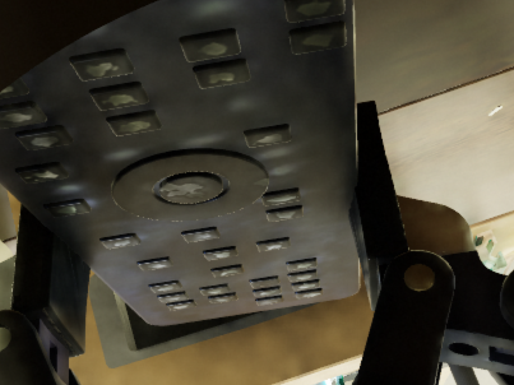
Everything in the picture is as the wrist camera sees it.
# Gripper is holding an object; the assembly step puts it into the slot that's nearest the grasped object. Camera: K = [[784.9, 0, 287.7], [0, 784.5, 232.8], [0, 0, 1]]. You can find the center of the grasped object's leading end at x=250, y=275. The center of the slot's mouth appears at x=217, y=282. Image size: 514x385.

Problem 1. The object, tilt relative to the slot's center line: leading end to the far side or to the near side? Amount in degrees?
1 deg to the near side
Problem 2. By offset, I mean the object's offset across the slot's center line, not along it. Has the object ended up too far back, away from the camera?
No
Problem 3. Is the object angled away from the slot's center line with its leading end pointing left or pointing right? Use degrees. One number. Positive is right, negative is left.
3
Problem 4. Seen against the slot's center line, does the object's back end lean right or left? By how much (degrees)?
3 deg left
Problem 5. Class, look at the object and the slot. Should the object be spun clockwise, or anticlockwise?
anticlockwise
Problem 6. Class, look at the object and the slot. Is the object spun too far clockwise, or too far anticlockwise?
clockwise
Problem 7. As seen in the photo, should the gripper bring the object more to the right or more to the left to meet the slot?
It should bring it more to the left.
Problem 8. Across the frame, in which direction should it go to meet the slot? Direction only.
left
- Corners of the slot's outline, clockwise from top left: x=109, y=275, x=300, y=213, x=328, y=289, x=130, y=355
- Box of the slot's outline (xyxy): [109, 213, 328, 355]
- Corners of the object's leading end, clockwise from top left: x=152, y=253, x=340, y=223, x=353, y=298, x=158, y=328
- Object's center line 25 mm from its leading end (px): x=237, y=245
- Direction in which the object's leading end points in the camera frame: [0.09, 0.35, 0.93]
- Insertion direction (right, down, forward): [0.04, 0.35, 0.94]
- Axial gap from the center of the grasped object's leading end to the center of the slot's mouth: 10.0 mm
